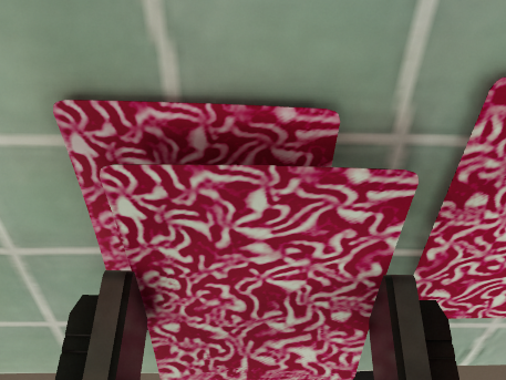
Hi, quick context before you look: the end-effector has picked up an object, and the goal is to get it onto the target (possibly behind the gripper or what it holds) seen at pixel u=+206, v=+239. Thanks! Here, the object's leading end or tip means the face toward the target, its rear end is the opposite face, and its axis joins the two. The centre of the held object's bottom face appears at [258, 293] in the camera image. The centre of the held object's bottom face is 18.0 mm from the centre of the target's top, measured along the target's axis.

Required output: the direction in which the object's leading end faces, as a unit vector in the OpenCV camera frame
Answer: [0.02, -0.87, 0.50]

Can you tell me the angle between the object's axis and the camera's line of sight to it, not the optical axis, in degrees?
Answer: 56°

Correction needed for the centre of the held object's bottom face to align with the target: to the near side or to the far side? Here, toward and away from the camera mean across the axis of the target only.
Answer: Far side

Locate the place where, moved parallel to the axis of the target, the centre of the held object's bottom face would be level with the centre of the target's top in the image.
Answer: [258, 233]
